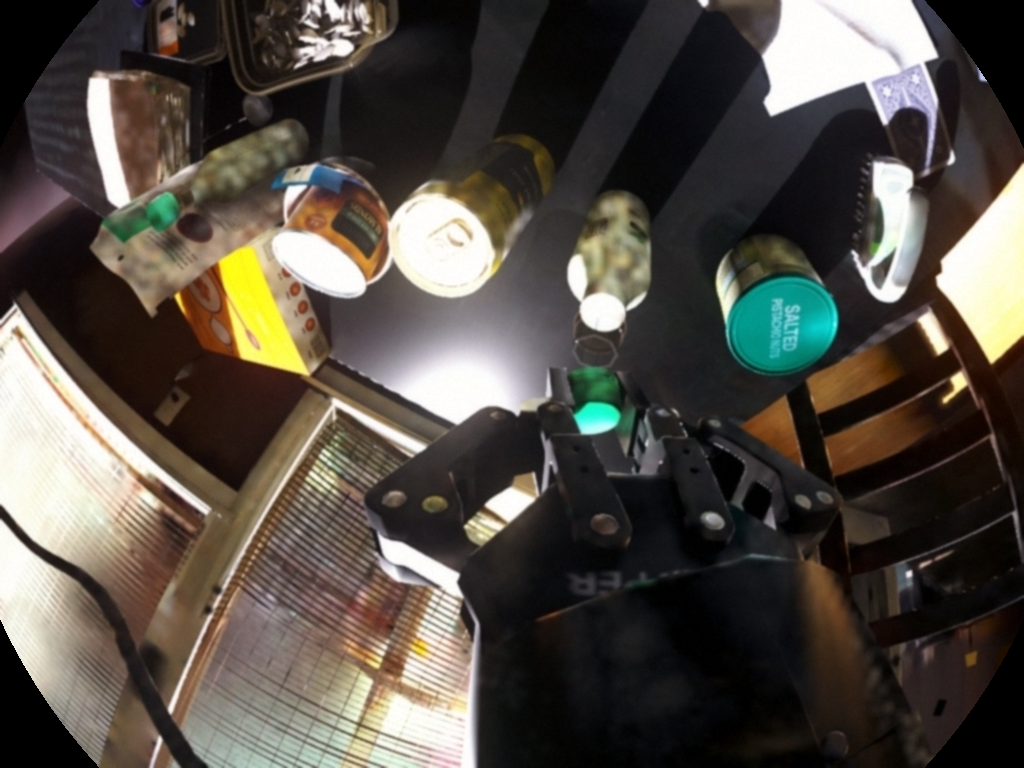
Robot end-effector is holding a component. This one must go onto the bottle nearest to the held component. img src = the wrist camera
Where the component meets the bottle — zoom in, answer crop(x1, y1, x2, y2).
crop(540, 320, 670, 450)
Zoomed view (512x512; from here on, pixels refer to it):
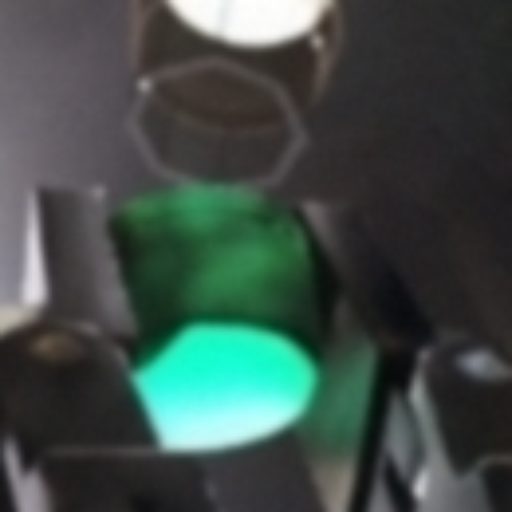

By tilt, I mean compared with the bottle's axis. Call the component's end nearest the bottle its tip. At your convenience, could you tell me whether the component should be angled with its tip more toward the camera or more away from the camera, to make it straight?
Away

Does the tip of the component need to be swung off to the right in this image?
Yes.

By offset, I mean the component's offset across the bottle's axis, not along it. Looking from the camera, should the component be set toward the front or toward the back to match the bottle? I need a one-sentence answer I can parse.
It should be set toward the front.

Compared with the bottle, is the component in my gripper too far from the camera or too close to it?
It's too far from the camera.

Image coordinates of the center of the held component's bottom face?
(196, 259)

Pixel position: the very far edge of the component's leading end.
(180, 325)

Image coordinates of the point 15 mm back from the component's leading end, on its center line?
(206, 369)

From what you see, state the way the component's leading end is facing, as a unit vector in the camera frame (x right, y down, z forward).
[0.05, -0.78, 0.63]

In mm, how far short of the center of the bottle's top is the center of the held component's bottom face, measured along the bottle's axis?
9.9 mm

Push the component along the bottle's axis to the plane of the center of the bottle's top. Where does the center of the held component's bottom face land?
(208, 198)

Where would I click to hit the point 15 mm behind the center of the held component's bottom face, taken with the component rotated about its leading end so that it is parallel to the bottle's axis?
(174, 360)

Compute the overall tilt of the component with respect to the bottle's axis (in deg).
13.9°
